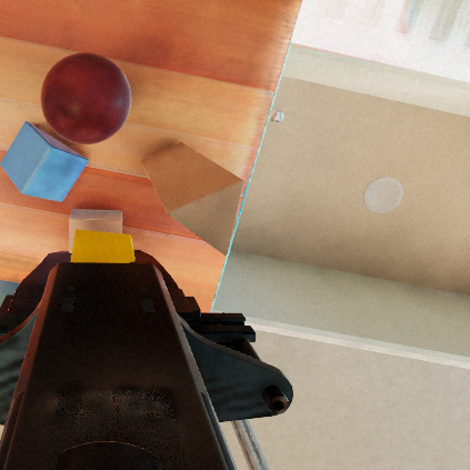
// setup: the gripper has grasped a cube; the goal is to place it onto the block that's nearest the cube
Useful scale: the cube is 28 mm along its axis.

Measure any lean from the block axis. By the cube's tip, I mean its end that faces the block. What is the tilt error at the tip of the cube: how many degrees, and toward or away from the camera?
11° toward the camera
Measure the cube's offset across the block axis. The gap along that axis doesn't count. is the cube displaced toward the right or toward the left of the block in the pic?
toward the right
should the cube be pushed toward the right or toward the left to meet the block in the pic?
toward the left
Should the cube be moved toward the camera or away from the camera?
toward the camera
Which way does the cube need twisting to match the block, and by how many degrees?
Counterclockwise, 5°
